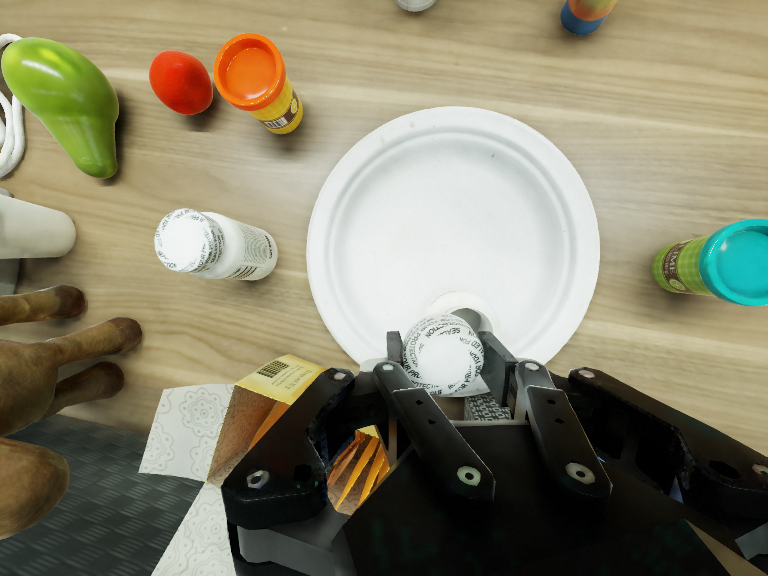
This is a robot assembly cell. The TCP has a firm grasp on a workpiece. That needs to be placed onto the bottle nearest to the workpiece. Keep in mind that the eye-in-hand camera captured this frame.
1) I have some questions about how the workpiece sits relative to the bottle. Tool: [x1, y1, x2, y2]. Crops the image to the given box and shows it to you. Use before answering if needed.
[370, 260, 540, 430]
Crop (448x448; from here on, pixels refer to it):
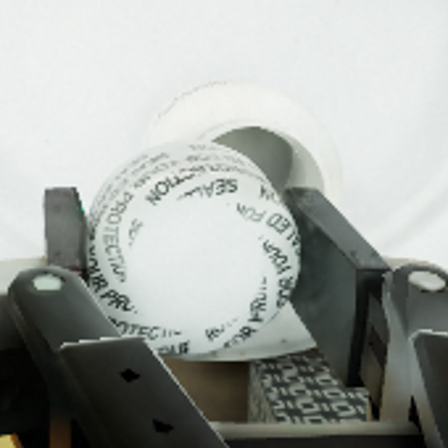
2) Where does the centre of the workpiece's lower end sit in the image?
(182, 223)
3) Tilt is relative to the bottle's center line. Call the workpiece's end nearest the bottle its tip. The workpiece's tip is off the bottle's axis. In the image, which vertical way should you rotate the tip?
Down
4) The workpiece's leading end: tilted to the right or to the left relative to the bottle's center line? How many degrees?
left, 7°
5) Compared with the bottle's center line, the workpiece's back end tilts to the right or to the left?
right
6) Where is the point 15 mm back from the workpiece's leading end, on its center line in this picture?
(195, 263)
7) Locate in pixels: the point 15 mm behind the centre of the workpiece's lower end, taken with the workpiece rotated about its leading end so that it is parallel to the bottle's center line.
(186, 239)
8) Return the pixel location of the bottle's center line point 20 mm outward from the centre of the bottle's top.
(270, 211)
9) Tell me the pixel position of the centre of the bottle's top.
(254, 194)
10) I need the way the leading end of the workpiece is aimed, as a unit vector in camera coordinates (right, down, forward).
[0.00, -0.32, 0.95]
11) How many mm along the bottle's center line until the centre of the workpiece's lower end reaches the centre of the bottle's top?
Hard to tell when looking along the axis: about 0 to 10 mm. A side view would help.
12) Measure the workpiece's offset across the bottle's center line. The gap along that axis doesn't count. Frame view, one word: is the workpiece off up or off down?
down
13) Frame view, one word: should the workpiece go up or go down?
up
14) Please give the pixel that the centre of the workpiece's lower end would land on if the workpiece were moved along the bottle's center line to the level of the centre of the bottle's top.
(180, 218)
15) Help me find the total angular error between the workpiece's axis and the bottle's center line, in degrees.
19°
